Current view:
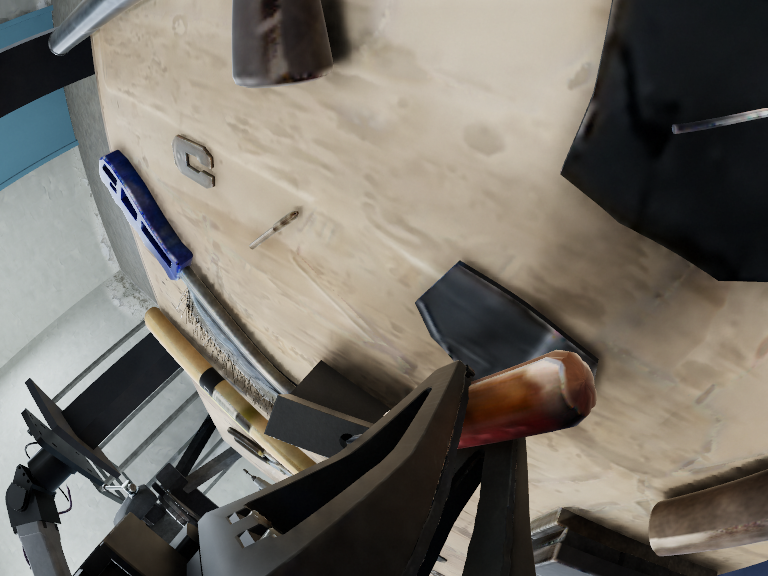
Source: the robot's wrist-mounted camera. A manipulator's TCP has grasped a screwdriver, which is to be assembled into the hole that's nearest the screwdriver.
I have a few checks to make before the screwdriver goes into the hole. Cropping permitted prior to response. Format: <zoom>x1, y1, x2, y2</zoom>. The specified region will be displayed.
<zoom>300, 380, 400, 480</zoom>
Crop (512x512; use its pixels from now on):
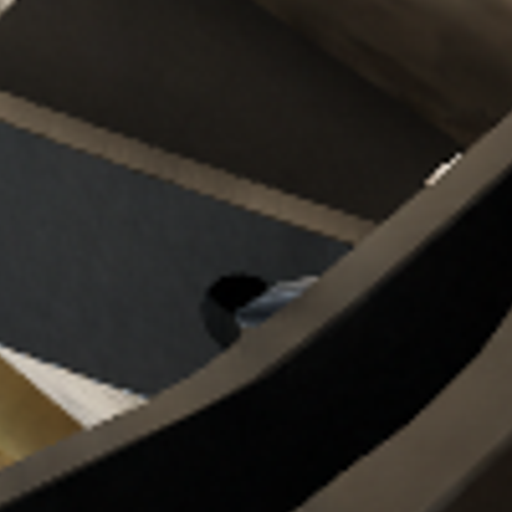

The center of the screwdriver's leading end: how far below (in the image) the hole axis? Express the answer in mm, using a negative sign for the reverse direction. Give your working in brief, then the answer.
Leading end at [243, 317], hole at [242, 313]
Gap along the axis ≈ 3.0 mm
Pushed straight in, it lands at [242, 312]
Its miss has a component of 1.0 px toward the top of the picture
Scale that way ≈ 11.04 px/mm
Offset = 1.0 / 11.04 = 0.1 mm
Answer: -0.1

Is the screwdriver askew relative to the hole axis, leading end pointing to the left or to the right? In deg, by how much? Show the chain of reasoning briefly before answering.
Leading end at [243, 317]
10 mm back along its center line: [294, 308]
If it were straight, that would be at [243, 333]
The difference has a component of 50.7 px to the right
At about 12.29 px/mm, that's 50.7 / 12.29 = 4.1 mm
Its rear end leans asin(4.1 / 10) = 24° that way, so its leading end points to the left
Answer: left, 24°
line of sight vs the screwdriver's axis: 25°
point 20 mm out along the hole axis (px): [243, 347]
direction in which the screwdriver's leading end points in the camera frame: [-0.50, 0.41, 0.76]
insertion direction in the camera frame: [-0.10, 0.26, 0.96]
